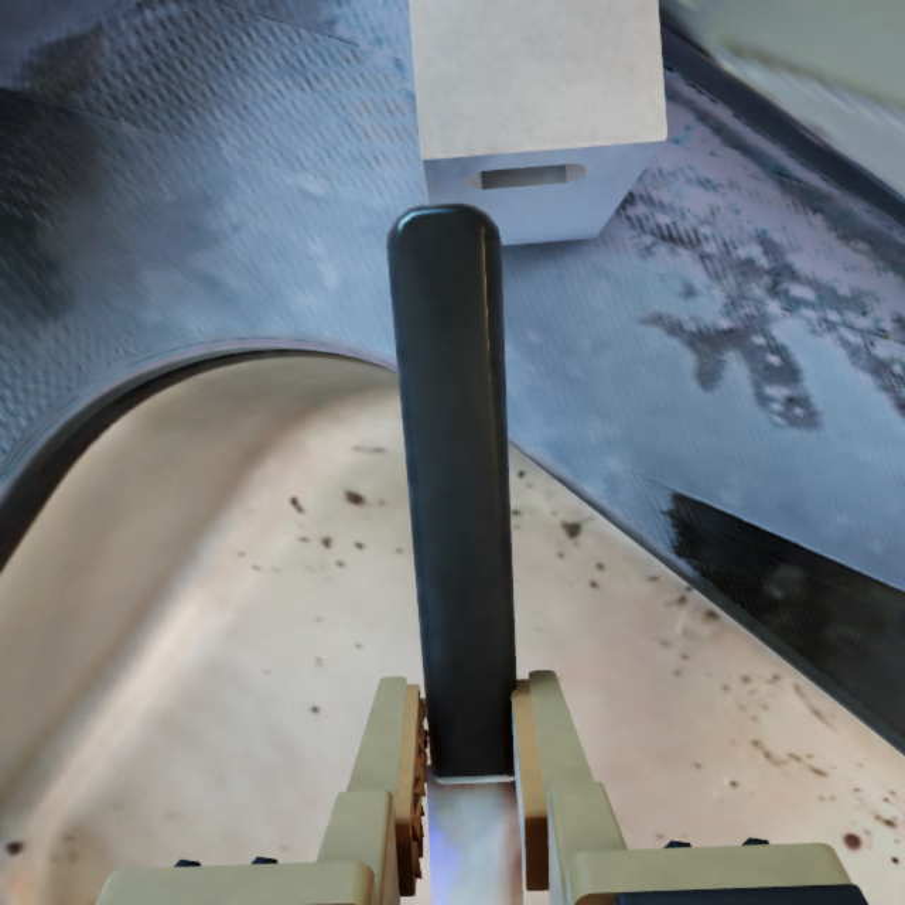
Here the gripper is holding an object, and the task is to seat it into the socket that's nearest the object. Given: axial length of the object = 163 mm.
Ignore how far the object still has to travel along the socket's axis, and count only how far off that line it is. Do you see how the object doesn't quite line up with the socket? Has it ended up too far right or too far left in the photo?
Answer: It's ended up too far left.

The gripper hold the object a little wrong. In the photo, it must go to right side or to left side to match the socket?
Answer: Right side

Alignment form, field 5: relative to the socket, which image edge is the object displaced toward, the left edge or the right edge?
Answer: Left edge

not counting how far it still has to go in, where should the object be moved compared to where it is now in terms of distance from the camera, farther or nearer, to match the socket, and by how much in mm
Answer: farther, 3 mm

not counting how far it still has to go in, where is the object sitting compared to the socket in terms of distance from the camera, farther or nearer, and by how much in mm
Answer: nearer, 3 mm
